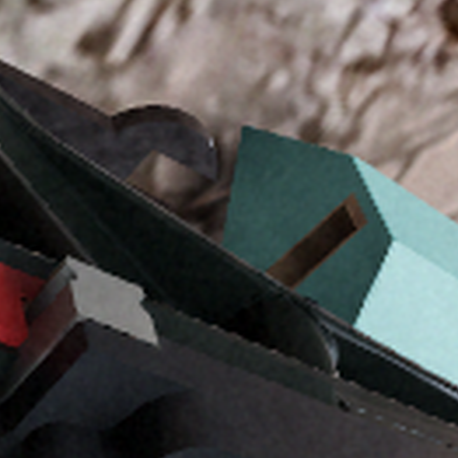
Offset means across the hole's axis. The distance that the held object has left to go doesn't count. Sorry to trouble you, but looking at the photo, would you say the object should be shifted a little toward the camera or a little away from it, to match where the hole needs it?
away
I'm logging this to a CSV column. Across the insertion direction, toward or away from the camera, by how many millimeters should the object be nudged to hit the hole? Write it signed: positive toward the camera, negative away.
-5.8
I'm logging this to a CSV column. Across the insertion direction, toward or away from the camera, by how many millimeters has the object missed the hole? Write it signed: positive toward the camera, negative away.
5.8
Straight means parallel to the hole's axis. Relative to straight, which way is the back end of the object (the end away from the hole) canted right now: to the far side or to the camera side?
Far side
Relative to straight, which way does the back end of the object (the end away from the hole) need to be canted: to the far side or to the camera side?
Camera side
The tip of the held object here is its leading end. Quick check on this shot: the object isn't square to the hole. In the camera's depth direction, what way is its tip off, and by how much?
Toward the camera, 6°
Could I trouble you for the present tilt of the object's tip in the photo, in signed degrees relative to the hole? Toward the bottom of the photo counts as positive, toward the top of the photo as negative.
-3°
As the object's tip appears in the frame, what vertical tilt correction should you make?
Tip tilted down
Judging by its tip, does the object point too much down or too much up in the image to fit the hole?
up
